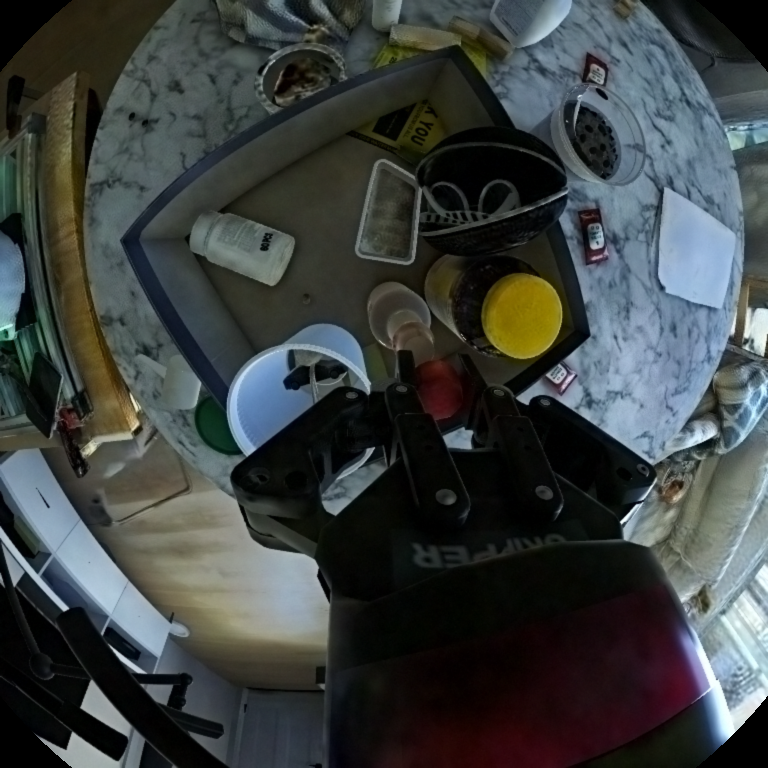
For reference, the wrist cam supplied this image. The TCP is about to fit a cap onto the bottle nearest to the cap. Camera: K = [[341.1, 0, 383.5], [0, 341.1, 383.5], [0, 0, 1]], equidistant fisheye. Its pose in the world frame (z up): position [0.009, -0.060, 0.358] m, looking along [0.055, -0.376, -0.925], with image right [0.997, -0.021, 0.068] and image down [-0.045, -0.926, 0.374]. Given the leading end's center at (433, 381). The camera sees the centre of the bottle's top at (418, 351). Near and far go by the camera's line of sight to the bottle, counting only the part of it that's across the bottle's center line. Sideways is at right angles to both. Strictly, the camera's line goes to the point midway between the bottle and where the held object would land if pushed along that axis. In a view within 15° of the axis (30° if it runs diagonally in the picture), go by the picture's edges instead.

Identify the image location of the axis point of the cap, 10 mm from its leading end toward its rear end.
(436, 394)
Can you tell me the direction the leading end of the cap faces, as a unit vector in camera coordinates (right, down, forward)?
[-0.02, -0.58, 0.81]
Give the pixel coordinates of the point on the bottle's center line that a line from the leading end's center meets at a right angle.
(428, 369)
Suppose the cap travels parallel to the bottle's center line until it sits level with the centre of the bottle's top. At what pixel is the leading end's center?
(422, 362)
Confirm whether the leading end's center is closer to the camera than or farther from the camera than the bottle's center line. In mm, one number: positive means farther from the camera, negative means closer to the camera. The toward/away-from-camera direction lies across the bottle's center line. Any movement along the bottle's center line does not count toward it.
6.7
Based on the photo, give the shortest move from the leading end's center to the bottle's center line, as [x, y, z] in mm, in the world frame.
[-2.4, 6.3, 0.0]
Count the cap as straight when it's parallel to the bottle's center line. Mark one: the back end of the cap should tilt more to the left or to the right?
right
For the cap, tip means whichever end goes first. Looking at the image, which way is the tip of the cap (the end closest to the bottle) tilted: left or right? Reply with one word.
right
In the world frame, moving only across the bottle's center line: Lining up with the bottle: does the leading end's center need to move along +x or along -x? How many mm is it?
2.4 mm -x
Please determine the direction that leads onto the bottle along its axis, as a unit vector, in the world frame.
[0.00, 0.00, -1.00]
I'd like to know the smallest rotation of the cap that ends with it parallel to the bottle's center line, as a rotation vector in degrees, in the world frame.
[-14, 3, 0]
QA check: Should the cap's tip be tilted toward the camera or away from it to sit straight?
The tip should be tilted 10° away from the camera.
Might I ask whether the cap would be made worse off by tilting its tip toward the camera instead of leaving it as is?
Yes
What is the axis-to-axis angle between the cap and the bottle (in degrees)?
14
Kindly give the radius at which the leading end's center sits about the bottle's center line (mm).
6.8
